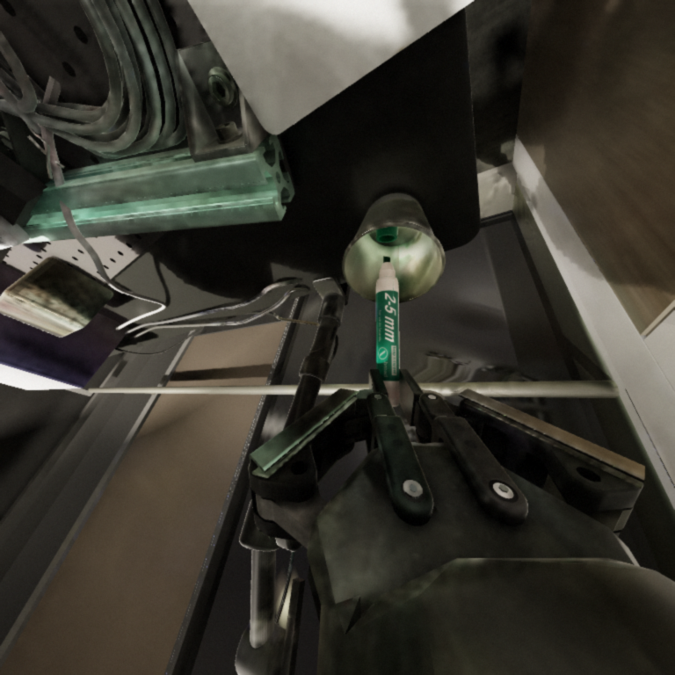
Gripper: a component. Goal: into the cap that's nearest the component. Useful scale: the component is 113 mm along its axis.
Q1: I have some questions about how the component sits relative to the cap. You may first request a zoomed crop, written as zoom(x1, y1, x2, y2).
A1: zoom(330, 200, 430, 300)
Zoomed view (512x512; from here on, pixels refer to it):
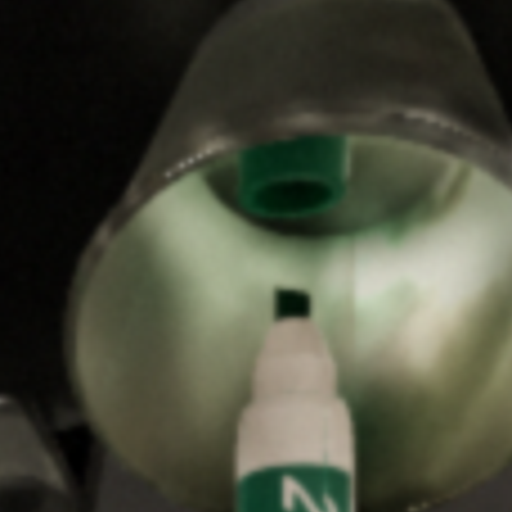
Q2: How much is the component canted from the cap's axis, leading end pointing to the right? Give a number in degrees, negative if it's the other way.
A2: -1
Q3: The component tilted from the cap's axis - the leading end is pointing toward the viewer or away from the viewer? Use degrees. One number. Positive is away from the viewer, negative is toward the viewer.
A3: 9
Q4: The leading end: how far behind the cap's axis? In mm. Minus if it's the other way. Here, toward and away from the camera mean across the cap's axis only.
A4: -0.2
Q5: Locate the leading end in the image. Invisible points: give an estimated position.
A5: [289, 287]
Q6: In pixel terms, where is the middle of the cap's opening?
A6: [291, 196]
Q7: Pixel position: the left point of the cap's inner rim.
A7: [250, 199]
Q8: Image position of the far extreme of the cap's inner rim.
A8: [291, 213]
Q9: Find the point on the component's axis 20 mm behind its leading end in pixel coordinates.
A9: [289, 413]
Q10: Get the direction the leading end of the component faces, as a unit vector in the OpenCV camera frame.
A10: [0.02, -0.99, 0.14]
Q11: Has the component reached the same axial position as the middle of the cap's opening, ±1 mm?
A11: No
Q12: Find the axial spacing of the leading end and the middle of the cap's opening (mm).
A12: 13.8
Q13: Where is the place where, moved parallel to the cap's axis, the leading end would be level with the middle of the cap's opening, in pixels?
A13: [290, 196]
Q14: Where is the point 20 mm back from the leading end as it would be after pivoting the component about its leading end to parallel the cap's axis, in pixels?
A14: [287, 420]
